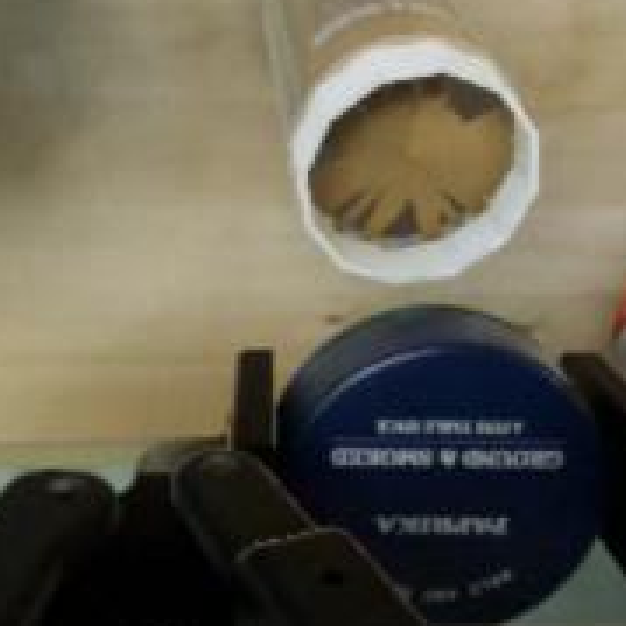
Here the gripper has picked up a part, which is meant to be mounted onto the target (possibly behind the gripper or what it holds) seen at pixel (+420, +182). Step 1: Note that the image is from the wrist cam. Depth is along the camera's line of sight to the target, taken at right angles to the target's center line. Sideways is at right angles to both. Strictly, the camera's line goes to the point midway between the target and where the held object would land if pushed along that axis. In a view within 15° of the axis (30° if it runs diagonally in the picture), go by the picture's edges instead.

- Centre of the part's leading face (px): [424, 451]
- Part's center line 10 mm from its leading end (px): [435, 481]
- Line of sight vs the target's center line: 30 degrees
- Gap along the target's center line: 4.38 cm
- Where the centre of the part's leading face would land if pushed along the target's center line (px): [379, 302]
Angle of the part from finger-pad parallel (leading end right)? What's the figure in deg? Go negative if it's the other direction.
1
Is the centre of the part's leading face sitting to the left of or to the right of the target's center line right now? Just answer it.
Left
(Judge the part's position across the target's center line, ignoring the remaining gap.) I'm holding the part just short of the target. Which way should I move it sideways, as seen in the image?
Right.
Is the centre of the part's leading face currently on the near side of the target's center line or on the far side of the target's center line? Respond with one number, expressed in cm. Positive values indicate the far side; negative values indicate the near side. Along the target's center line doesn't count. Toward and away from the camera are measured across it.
2.28
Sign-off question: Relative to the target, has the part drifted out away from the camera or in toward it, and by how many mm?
Out away from the camera, 22.8 mm
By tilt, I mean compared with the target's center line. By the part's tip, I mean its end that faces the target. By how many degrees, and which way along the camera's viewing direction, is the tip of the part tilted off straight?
16° away from the camera
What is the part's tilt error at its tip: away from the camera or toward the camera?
The tip is off by 16° away from the camera.
